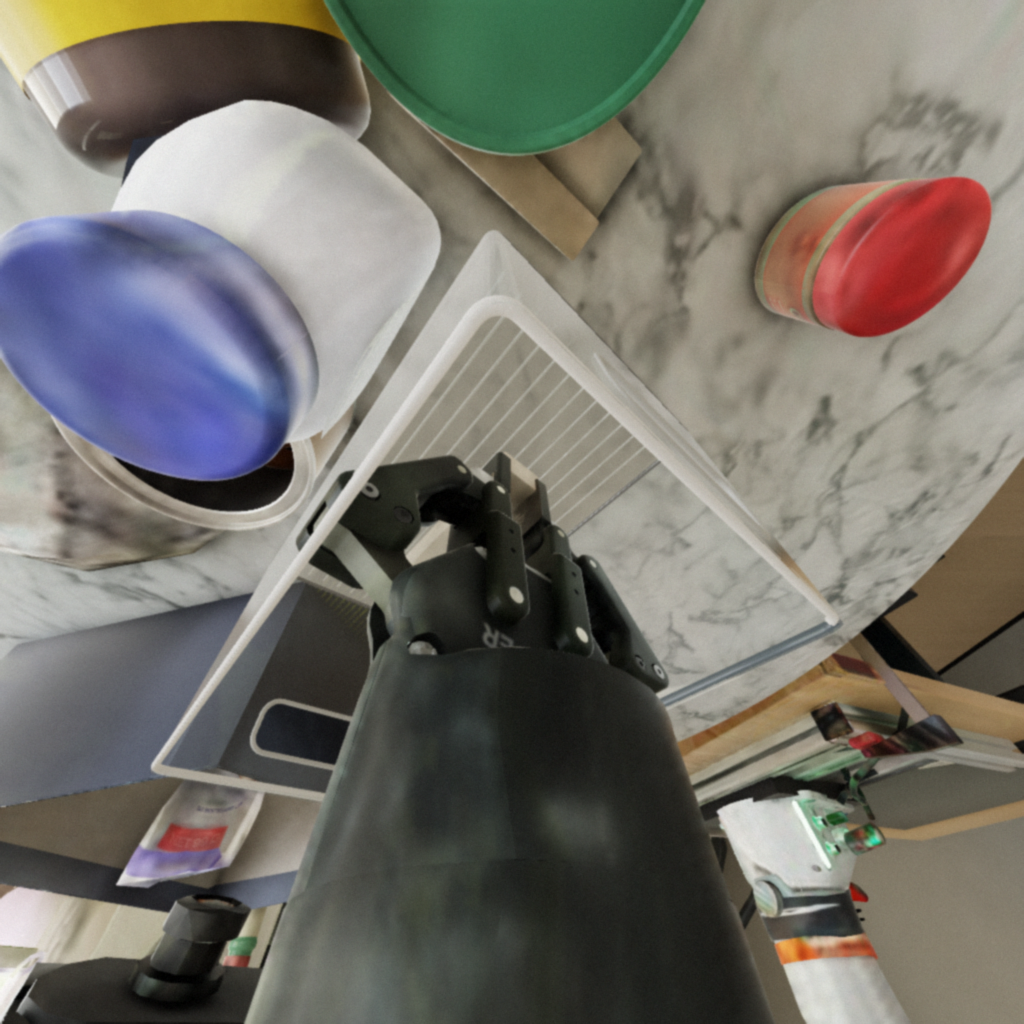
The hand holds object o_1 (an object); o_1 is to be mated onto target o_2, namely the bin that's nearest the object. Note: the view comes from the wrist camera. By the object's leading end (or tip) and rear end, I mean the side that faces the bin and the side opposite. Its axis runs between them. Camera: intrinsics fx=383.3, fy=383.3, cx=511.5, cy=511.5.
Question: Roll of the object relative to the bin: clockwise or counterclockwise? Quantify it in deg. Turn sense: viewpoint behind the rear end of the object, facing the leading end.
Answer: Clockwise, 1 degree
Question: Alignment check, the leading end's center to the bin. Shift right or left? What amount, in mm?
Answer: Left, 6 mm
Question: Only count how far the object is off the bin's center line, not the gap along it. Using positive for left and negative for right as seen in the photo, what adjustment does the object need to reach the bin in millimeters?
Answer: +6 mm
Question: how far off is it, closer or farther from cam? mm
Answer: closer, 8 mm
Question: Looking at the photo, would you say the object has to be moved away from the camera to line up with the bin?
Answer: Yes
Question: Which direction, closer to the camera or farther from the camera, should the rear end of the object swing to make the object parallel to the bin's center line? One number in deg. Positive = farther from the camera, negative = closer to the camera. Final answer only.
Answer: 4
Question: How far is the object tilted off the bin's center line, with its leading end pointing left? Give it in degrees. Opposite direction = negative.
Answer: -3
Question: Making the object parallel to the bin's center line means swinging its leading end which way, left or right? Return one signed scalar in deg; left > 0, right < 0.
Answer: 3
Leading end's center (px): [467, 519]
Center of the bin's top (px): [458, 507]
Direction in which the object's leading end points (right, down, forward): [0.00, -0.57, 0.82]
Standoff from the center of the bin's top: 19 mm
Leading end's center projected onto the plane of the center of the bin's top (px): [468, 498]
